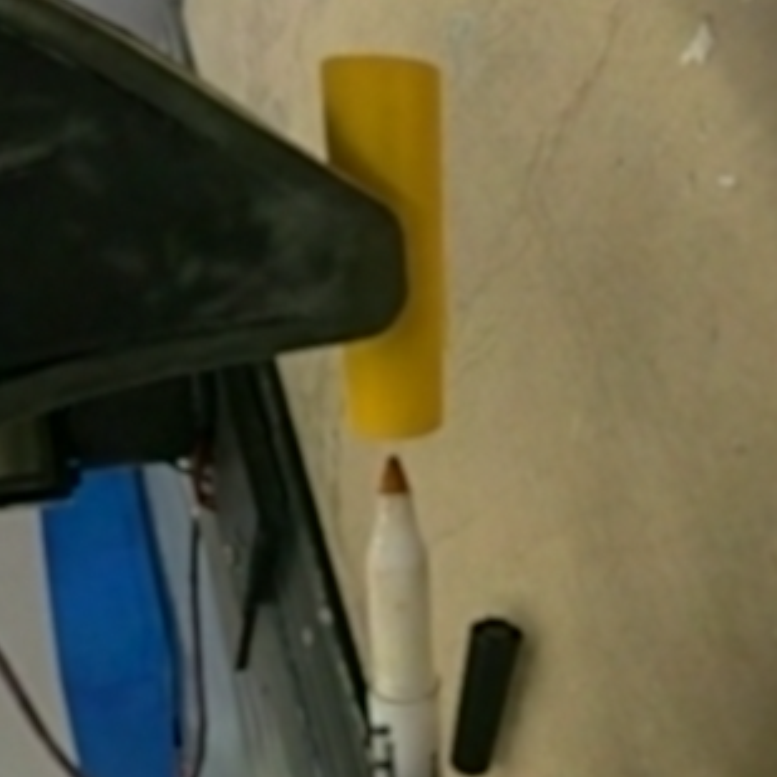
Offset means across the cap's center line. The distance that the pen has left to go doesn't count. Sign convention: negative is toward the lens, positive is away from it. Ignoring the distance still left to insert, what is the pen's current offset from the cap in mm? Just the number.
2
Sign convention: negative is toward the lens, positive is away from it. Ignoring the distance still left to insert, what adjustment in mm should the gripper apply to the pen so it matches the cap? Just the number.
-2
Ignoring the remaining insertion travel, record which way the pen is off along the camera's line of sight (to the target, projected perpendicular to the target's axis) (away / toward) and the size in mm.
Away, 2 mm
